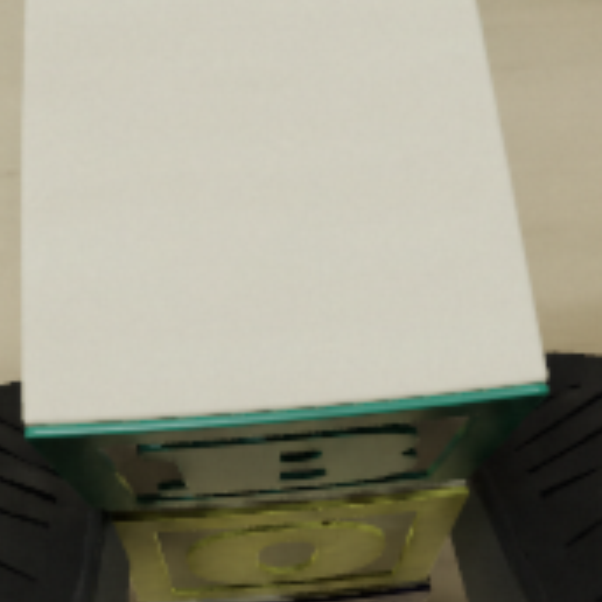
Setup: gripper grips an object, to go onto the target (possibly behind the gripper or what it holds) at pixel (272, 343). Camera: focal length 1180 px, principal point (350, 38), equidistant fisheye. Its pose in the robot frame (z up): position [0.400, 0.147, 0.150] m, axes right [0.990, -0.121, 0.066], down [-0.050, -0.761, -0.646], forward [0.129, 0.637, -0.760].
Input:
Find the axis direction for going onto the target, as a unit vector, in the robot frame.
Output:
[0.00, 0.00, -1.00]
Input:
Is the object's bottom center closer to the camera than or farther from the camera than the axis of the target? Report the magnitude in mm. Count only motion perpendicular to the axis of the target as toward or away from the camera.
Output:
0.0 mm
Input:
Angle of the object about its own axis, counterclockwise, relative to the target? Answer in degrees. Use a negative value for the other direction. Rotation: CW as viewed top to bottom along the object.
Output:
0
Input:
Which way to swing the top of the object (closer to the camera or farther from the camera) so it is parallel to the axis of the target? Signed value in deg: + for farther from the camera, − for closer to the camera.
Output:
10
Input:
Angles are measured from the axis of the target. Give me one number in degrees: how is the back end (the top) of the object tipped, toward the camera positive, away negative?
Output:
+10°
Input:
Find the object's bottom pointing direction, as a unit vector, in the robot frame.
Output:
[0.02, 0.16, -0.99]
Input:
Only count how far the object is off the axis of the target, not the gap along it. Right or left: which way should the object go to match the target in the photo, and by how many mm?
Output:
Right, 0.7 mm
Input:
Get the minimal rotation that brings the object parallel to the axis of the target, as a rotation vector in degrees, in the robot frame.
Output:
[-9, 1, 0]
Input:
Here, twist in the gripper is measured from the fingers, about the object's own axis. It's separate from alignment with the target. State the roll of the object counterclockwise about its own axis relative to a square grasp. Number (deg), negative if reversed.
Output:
1
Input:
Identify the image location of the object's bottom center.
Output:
(264, 317)
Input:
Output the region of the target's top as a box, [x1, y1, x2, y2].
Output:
[97, 183, 472, 524]
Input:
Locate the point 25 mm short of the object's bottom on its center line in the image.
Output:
(265, 197)
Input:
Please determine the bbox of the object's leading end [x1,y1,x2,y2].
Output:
[81, 139, 467, 511]
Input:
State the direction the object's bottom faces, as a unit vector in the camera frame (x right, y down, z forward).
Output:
[-0.07, 0.51, 0.86]
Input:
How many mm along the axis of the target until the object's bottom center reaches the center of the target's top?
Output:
4.8 mm
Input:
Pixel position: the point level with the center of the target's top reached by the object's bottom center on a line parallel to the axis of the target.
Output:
(264, 343)
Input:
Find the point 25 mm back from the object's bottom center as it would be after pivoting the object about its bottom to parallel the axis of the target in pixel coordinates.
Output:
(266, 139)
